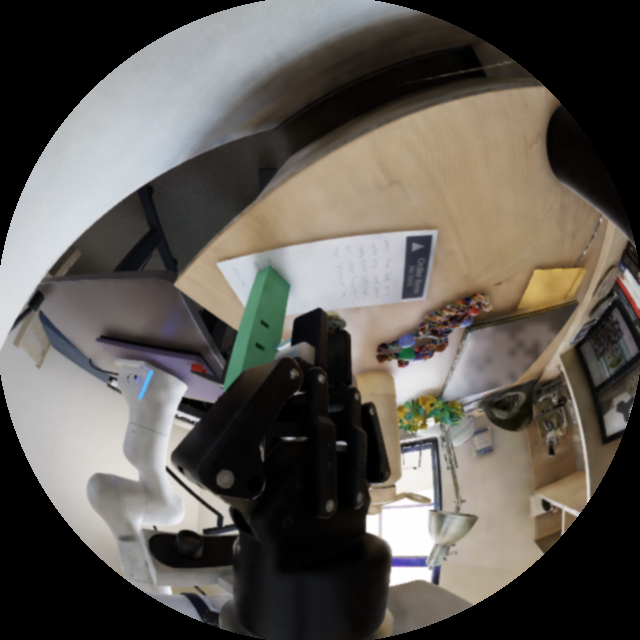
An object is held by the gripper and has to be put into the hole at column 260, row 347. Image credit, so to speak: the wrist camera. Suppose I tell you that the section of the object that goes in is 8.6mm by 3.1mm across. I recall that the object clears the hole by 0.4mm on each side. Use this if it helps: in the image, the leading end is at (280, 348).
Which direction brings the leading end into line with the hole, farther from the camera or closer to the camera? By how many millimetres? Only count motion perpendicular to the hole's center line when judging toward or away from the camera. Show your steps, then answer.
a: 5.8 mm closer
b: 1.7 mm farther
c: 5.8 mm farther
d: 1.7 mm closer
Leading end at (280, 348), hole at (260, 347)
Gap along the axis ≈ 13.3 mm
Pushed straight in, it lands at (267, 352)
Its miss has a component of 5.2 px farther from the camera
Scale that way ≈ 0.89 px/mm
Offset = 5.2 / 0.89 = 5.8 mm
Answer: a
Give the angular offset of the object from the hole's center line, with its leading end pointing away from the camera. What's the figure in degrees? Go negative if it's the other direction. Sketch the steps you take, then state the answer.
Leading end at (280, 348)
50 mm back along its center line: (337, 319)
If it were straight, that would be at (340, 328)
The difference has a component of 0.5 px farther from the camera
At about 0.62 px/mm, that's 0.5 / 0.62 = 0.8 mm
Its rear end leans asin(0.8 / 50) = 1° that way, so its leading end points closer to the camera
Answer: -1
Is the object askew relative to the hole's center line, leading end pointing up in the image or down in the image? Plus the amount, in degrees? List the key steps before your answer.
Leading end at (280, 348)
50 mm back along its center line: (337, 319)
If it were straight, that would be at (340, 328)
The difference has a component of 8.9 px up in the image
At about 1.6 px/mm, that's 8.9 / 1.6 = 5.6 mm
Its rear end leans asin(5.6 / 50) = 6° that way, so its leading end points down in the image
Answer: Down, 6°
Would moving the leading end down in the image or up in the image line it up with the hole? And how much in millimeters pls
Up, 6.1 mm
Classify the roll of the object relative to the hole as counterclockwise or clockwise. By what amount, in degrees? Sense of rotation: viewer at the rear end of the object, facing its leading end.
Can't tell exactly from this view: somewhere between 8° clockwise and 22° counterclockwise. I'd look again from closer, or from another side.
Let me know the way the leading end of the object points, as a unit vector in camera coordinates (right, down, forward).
[-0.80, 0.42, 0.43]
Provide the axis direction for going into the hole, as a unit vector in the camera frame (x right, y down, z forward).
[-0.83, 0.32, 0.45]
